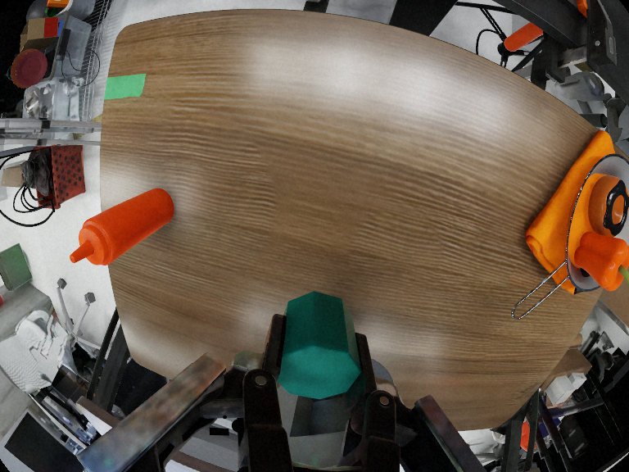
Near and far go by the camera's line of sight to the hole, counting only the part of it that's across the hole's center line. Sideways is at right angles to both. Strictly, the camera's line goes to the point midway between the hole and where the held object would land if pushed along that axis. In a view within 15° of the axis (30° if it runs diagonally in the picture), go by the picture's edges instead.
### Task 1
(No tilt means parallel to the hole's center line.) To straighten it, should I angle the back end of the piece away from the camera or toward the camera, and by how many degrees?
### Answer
Away from the camera, 3 degrees
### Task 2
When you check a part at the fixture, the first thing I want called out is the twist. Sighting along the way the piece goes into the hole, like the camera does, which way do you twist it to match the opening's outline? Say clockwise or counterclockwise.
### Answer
clockwise
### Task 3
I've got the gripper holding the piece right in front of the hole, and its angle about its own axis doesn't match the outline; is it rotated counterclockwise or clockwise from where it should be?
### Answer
It's rotated 5° counterclockwise from where it should be.
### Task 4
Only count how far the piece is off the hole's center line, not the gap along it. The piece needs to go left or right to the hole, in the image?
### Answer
Left
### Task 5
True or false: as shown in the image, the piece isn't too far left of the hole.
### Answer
True
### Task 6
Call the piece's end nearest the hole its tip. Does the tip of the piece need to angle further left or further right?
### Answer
Further left
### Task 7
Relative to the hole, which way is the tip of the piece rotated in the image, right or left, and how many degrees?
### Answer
Right, 3 degrees
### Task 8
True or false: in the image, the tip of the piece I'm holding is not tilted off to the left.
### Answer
True
